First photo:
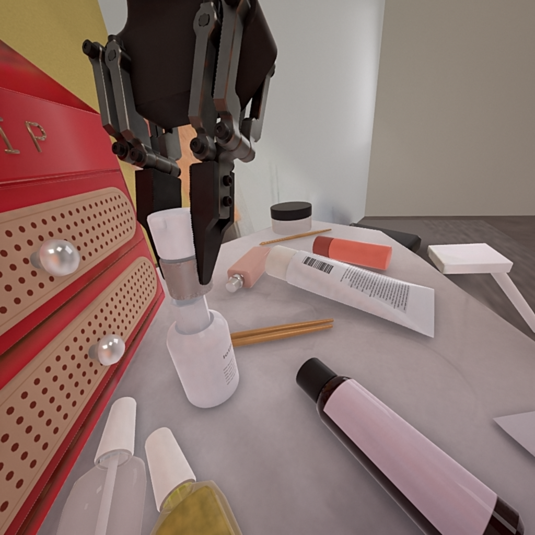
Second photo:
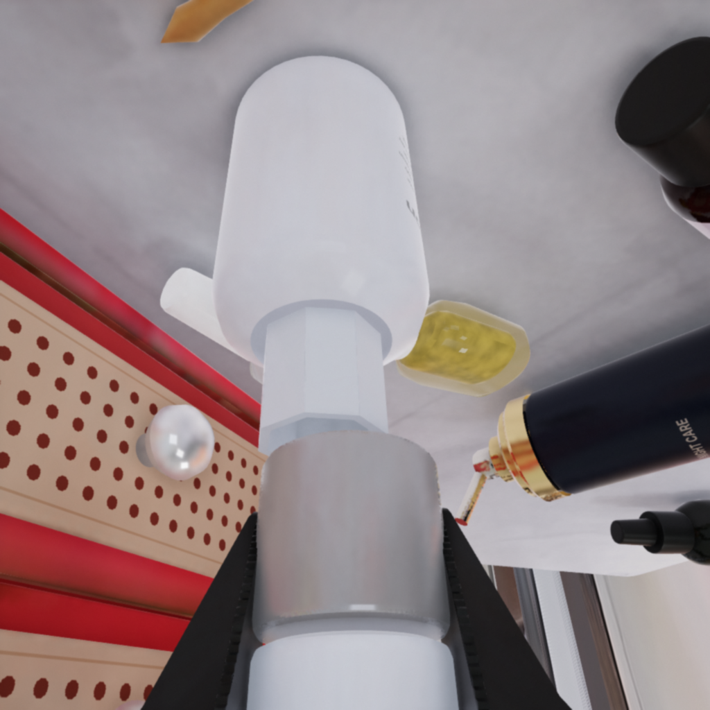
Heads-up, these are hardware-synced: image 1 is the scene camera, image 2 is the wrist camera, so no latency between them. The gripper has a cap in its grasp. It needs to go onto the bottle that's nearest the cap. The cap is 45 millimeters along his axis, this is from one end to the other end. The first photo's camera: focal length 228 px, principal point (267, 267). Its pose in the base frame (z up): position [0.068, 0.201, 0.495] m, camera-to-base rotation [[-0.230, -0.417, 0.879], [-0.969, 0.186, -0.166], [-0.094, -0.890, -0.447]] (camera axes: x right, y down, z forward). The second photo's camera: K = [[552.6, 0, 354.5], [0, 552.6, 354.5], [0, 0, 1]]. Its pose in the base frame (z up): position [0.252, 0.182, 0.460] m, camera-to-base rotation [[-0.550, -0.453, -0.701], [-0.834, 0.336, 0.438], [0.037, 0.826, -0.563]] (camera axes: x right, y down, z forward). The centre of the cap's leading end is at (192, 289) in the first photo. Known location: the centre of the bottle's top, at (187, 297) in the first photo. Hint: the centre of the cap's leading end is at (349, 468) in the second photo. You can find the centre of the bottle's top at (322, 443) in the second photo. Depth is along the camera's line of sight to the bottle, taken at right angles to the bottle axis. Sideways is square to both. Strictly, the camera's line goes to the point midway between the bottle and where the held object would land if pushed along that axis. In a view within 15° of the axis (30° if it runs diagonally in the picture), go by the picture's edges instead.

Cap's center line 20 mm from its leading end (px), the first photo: (184, 257)
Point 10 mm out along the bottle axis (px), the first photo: (183, 282)
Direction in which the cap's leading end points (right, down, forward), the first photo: [0.10, 0.91, 0.41]
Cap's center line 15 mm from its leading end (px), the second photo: (350, 577)
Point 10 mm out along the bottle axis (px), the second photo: (322, 508)
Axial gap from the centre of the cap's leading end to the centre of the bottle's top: 5 mm
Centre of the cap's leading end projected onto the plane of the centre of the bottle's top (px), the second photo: (348, 437)
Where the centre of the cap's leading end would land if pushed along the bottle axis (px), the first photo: (194, 296)

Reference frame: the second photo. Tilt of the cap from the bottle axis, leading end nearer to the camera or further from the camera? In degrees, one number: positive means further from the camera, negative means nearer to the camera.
2

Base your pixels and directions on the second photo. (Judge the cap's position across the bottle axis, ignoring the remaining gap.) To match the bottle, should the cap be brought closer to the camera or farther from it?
Farther

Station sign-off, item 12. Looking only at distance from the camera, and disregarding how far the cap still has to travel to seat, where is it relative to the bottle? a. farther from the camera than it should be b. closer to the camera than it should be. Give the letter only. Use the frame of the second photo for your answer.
b

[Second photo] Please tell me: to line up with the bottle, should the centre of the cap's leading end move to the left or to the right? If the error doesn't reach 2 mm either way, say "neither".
Left

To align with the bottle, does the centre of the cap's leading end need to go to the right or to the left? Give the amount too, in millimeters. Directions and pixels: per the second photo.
4 mm left

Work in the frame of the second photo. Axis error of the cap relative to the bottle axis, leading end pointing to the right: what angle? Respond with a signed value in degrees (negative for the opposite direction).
1
